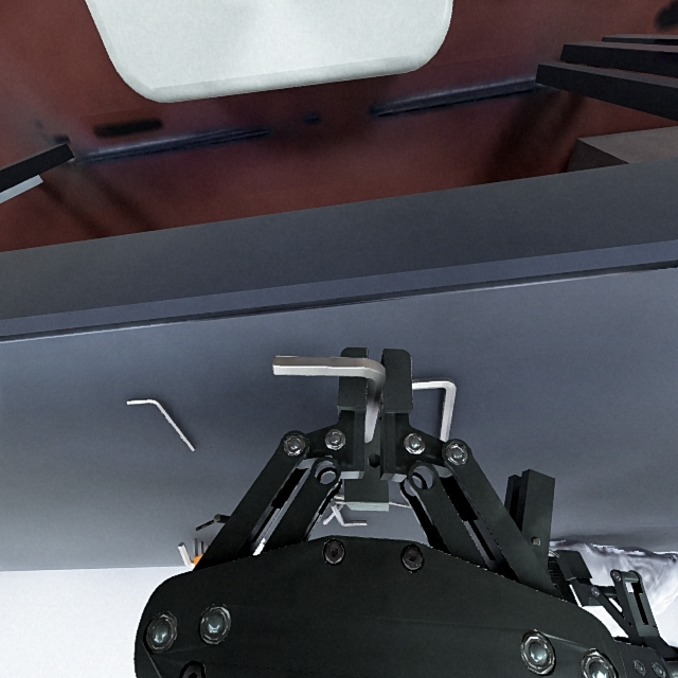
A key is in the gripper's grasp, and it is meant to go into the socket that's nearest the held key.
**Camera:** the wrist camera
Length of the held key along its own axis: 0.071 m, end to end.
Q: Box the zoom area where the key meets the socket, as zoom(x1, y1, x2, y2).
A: zoom(310, 380, 420, 490)
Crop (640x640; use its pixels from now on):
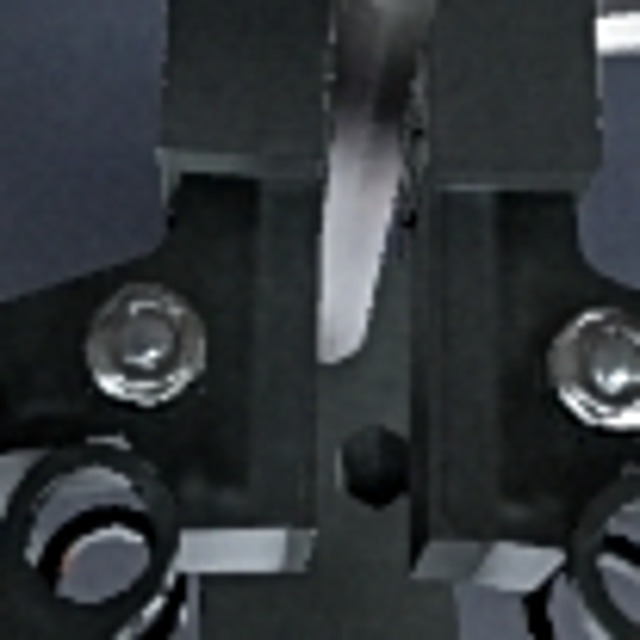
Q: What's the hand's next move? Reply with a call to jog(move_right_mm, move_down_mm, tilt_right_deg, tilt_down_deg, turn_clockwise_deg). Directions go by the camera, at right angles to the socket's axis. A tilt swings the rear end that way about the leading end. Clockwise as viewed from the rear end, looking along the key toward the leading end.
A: jog(2.5, 4.0, -5, -1, 0)
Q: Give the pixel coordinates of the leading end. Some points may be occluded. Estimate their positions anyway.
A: (328, 328)
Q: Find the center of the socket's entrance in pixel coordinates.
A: (375, 465)
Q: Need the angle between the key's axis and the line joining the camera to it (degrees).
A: 15
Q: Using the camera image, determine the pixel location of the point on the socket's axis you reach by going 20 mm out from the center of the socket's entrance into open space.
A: (369, 411)
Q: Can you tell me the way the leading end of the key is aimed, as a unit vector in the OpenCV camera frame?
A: [0.03, 0.50, 0.86]
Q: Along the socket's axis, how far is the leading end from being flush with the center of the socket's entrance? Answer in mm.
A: Can't tell exactly when looking along the axis: roughly 13 to 32 mm. A look from the side would help.
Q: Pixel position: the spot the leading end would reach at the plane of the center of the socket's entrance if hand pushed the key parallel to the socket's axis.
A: (344, 418)
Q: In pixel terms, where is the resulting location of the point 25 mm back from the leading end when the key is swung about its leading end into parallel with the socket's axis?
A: (309, 222)
